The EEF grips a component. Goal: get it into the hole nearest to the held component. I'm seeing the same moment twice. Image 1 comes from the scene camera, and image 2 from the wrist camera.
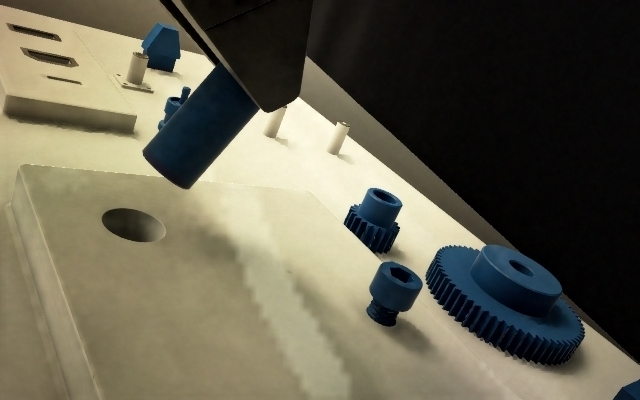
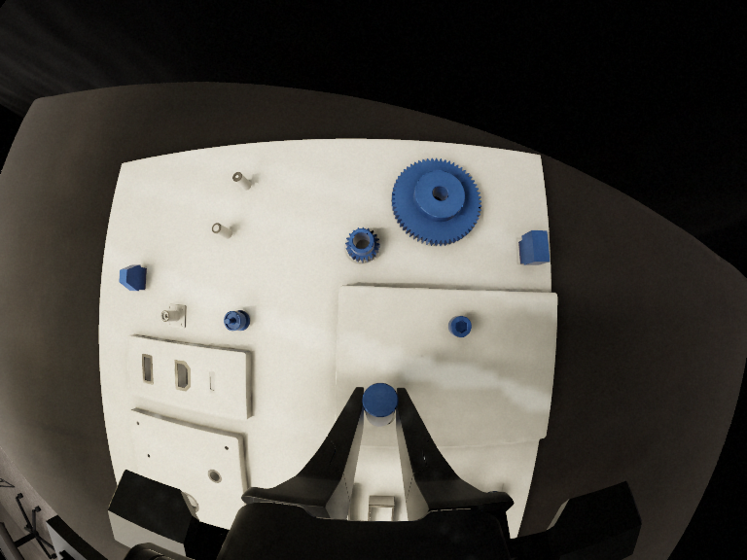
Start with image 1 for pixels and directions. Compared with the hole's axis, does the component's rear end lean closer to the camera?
No
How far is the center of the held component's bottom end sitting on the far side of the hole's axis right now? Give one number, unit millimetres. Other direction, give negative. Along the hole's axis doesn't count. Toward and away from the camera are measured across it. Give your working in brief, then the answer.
Image 1: leading end at [165, 171], hole at [134, 224]
Image 2: leading end at [379, 413], hole at [383, 413]
Let g be the gap along the axis, d the offset away from image 1's camera, and s the offset to the right in image 1
s ≈ 3.6 mm
In image 1 it looks 15.9 mm out along the axis: 0.87 g + 0.49 d - 0.01 s = 15.9
In image 2 it looks -2.1 mm across the axis (right is positive): -0.87 d + 0.49 s = -2.1
Solving: g = 15.8 mm, d = 4.4 mm
Answer: 4.4
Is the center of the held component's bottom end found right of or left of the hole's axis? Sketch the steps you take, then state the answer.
Leading end at [165, 171], hole at [134, 224]
Gap along the axis ≈ 15.8 mm
Pushed straight in, it lands at [149, 220]
Its miss has a component of 13.4 px right
Scale that way ≈ 3.77 px/mm
Offset = 13.4 / 3.77 = 3.6 mm
Answer: Right
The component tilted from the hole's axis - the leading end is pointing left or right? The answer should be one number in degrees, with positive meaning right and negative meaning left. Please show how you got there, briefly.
Leading end at [165, 171]
30 mm back along its center line: [238, 87]
If it were straight, that would be at [197, 66]
The difference has a component of 46.3 px right
At about 3.95 px/mm, that's 46.3 / 3.95 = 11.7 mm
Its rear end leans asin(11.7 / 30) = 23° that way, so its leading end points left
Answer: -23
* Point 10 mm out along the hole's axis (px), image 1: [144, 192]
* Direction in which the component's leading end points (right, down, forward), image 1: [-0.67, 0.74, 0.04]
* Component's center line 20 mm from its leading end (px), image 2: [379, 408]
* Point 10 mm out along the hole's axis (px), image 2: [383, 418]
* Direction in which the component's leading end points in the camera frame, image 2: [0.01, 0.52, 0.85]
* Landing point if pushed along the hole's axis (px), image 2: [379, 405]
